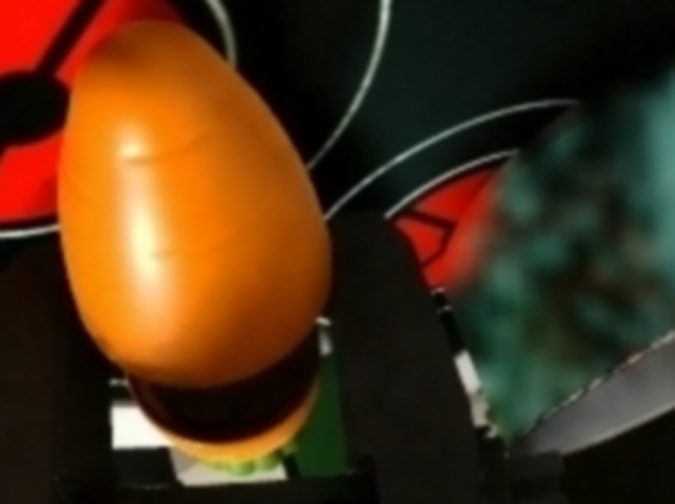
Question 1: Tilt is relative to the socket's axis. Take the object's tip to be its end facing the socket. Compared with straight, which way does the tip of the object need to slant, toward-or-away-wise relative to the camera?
Away from the camera
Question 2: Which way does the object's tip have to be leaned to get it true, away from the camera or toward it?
Away
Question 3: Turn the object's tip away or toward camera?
away
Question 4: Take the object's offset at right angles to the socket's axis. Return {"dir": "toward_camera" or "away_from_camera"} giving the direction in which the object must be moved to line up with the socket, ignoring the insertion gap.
{"dir": "away_from_camera"}
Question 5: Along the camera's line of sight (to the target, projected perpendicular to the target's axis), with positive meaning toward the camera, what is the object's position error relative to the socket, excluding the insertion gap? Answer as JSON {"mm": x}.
{"mm": 2.3}
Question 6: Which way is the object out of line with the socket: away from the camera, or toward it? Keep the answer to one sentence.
It is out of line toward the camera.
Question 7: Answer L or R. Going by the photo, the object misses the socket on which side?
R
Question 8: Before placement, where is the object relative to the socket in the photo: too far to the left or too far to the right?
It's too far to the right.
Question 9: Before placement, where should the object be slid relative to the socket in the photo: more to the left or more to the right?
It should be slid more to the left.
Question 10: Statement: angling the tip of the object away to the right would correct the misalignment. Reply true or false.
true
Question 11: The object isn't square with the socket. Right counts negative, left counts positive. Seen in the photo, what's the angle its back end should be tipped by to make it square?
2°
